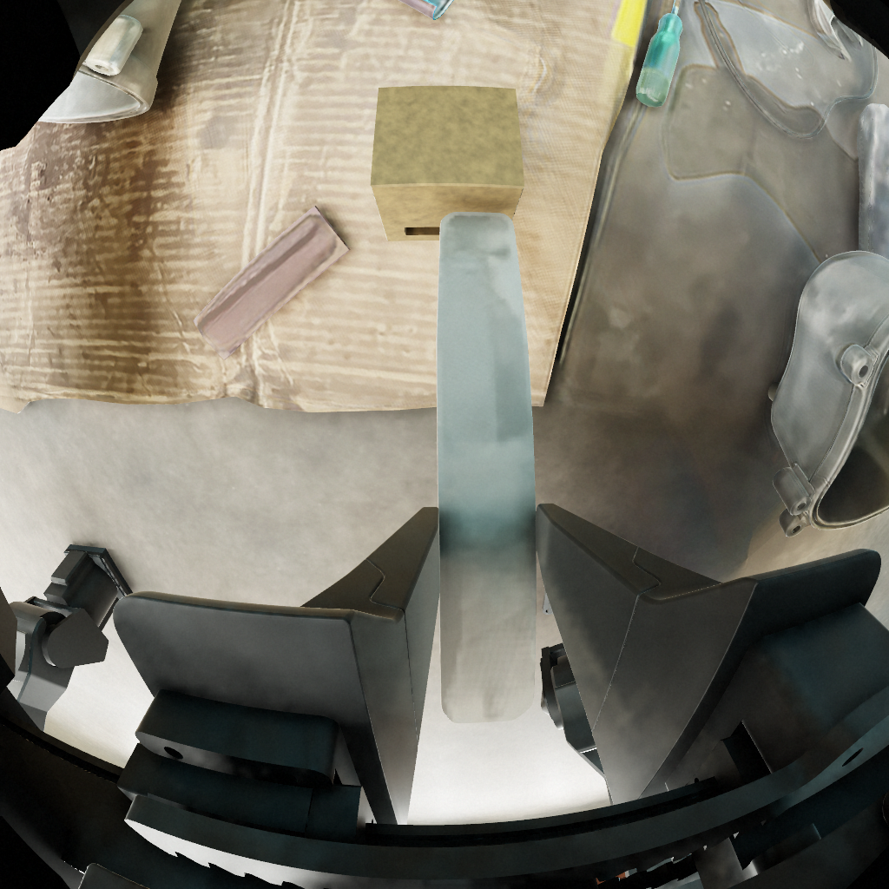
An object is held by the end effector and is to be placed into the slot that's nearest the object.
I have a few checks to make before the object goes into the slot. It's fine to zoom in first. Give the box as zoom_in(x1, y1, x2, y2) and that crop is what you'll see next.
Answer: zoom_in(340, 110, 740, 510)
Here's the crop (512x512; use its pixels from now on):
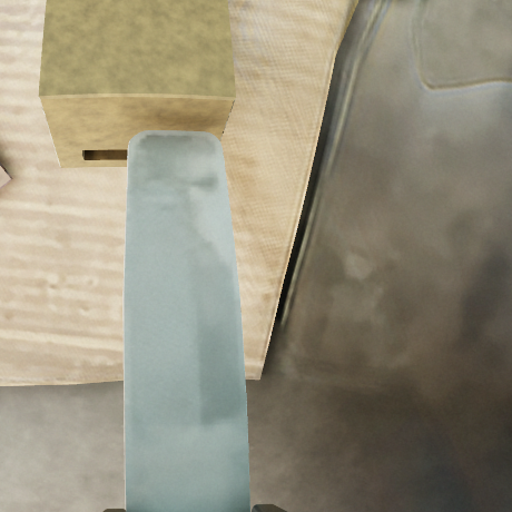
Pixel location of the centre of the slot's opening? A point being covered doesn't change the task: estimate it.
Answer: [135, 154]
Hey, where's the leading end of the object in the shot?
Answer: [175, 131]
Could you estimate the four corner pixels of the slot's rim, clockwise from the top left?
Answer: [81, 150], [189, 150], [186, 160], [83, 160]
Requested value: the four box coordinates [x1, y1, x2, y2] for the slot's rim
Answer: [81, 150, 189, 160]
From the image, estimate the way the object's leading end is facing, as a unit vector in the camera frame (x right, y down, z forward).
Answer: [-0.01, -0.99, 0.14]
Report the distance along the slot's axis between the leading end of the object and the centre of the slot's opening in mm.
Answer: 2.8 mm
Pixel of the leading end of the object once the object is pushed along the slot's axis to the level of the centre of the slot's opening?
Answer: [175, 122]
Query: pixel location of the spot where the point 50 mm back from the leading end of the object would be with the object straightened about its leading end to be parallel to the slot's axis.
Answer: [178, 327]
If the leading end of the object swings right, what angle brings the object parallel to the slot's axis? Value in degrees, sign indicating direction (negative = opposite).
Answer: 1
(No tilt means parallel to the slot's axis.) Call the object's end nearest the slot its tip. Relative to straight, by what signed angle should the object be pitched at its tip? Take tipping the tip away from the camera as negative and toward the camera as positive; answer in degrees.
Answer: +11°
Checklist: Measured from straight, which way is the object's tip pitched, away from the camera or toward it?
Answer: The tip is pitched 11° away from the camera.
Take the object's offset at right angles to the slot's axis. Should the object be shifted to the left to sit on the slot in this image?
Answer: Yes
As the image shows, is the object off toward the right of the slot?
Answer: Yes
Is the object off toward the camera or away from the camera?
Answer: toward the camera
